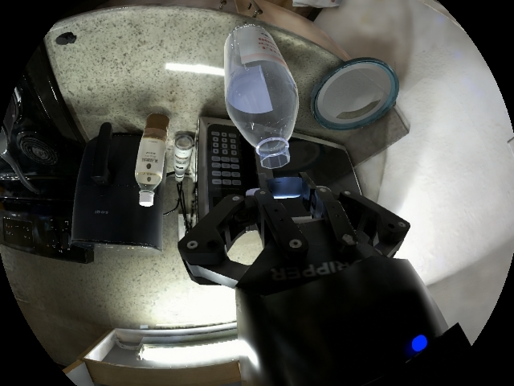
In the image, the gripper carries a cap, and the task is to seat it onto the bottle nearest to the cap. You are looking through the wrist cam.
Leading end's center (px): [283, 179]
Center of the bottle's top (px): [275, 161]
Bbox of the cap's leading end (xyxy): [265, 176, 301, 181]
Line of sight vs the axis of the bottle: 61.8 deg
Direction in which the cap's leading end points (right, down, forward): [-0.05, -1.00, 0.06]
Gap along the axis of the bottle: 13.0 mm
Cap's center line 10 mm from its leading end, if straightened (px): [285, 189]
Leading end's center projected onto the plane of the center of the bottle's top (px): [280, 166]
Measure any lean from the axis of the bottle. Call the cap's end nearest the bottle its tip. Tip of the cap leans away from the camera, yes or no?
No
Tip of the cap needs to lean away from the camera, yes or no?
Yes
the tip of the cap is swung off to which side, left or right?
right
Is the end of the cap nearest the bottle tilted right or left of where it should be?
right
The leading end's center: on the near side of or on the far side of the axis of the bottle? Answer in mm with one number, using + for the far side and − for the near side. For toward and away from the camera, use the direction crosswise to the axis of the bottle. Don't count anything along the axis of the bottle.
+11.7
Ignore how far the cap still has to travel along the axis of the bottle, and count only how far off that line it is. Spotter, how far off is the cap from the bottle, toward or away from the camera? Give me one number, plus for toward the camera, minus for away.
-11.7 mm
